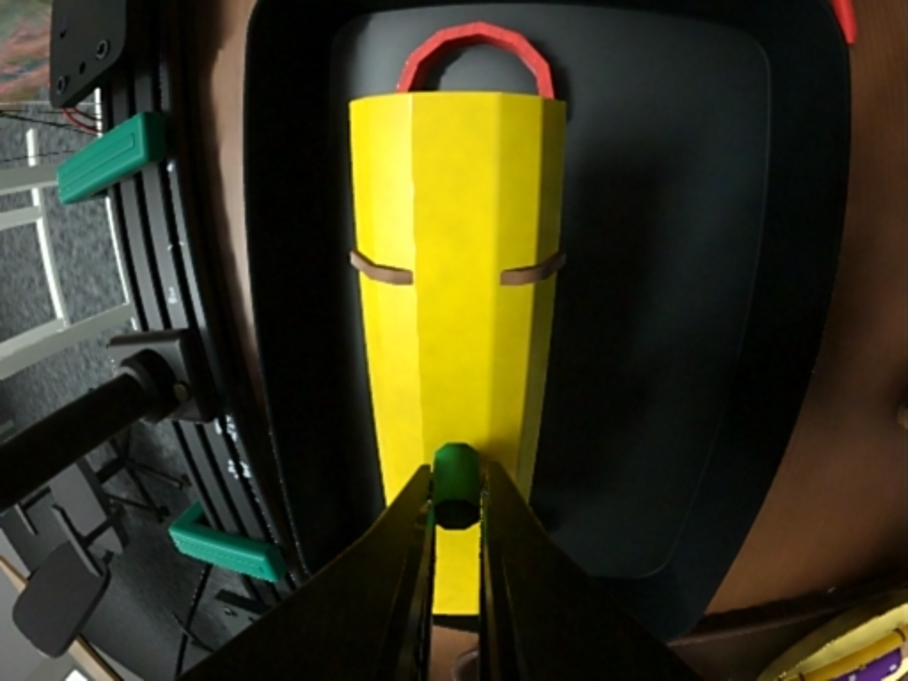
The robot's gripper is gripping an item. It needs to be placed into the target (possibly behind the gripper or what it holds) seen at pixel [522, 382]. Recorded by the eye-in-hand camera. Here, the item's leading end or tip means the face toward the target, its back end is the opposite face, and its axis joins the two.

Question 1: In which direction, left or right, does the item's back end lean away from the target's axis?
right
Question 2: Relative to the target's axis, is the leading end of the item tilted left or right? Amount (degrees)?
left, 13.1 degrees
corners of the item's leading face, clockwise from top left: (349, 103), (567, 103), (518, 567), (396, 566)
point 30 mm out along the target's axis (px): (511, 436)
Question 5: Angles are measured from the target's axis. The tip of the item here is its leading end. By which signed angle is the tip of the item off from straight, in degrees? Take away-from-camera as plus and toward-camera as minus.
-4.2°
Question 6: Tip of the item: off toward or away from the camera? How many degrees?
Toward, 4.2°
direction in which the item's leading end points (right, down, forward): [0.02, -0.46, 0.89]
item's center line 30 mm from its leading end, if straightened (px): (426, 475)
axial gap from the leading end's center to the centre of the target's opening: 18.3 mm
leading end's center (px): (458, 407)
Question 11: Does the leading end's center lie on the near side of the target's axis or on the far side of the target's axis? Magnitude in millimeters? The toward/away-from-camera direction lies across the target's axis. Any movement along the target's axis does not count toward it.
far side, 4.1 mm
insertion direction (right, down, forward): [0.23, -0.34, 0.91]
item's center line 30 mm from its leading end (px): (455, 490)
